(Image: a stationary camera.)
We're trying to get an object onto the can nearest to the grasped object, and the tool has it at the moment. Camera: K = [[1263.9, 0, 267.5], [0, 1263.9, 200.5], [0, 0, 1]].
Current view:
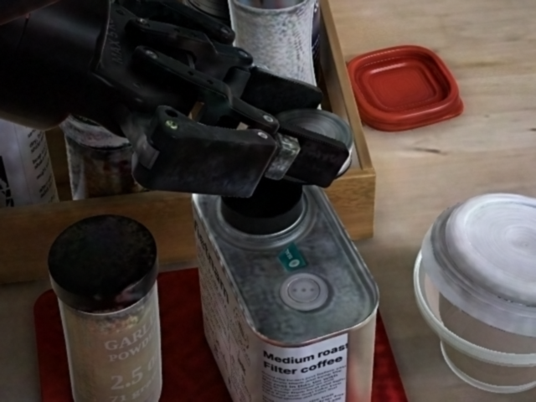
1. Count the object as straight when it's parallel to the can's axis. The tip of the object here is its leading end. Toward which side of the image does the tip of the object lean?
Left
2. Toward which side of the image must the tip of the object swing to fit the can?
Right
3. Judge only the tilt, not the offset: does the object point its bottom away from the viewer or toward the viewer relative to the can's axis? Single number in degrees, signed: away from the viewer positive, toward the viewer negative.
-6
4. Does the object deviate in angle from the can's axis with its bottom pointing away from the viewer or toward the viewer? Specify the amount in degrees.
6 deg toward
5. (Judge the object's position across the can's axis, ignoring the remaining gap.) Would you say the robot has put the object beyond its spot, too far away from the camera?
Yes
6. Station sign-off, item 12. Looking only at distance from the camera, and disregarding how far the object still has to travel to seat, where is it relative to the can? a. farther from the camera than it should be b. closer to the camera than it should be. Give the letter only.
a
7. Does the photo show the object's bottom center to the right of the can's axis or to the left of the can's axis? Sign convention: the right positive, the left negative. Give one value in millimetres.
21.0
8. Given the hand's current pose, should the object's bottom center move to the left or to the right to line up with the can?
left
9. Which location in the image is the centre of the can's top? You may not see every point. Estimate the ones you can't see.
[261, 189]
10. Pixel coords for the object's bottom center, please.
[305, 156]
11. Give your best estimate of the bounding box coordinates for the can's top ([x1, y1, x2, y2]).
[220, 160, 302, 219]
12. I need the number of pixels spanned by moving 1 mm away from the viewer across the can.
1.5
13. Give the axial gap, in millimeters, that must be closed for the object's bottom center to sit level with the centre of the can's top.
6.1 mm
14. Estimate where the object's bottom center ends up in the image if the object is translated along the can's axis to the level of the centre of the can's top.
[305, 165]
